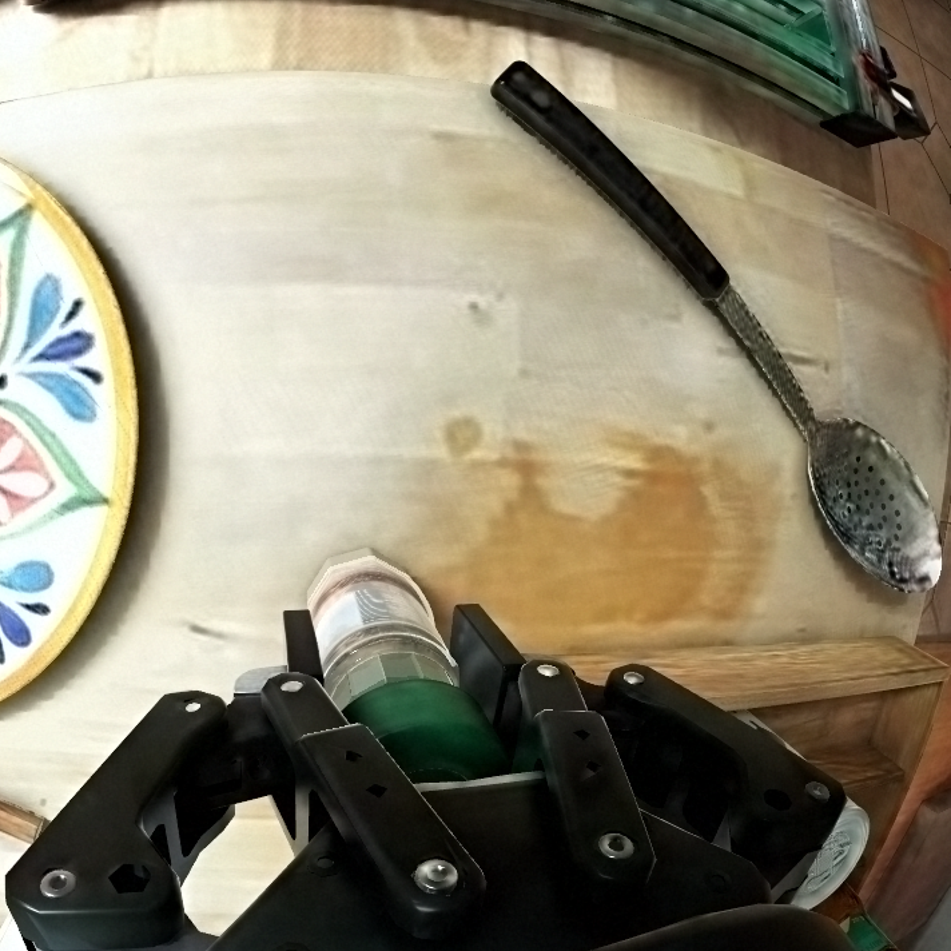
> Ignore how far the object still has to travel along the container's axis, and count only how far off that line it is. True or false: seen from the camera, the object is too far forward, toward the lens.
True
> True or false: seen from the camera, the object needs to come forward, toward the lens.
False
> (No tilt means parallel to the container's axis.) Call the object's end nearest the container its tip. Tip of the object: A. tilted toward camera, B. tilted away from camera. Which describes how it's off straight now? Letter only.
A
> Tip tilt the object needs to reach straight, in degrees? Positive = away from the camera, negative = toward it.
+9°
